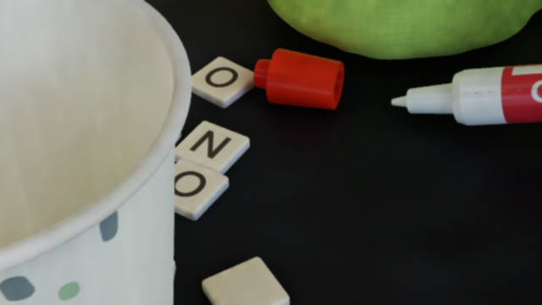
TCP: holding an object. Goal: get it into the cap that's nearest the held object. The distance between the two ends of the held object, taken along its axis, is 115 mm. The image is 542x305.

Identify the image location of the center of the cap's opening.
(338,85)

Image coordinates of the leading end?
(391,102)

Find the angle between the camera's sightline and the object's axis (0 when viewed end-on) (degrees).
71.2

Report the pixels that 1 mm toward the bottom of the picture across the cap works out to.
3.0

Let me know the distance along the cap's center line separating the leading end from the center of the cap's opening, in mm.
18

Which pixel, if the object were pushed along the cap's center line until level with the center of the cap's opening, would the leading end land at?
(338,93)

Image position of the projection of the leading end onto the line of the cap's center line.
(392,94)

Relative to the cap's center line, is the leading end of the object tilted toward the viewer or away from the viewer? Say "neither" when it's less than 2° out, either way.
Away

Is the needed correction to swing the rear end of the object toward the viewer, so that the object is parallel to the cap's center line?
No

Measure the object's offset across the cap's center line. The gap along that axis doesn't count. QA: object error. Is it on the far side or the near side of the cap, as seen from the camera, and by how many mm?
Far side, 3 mm
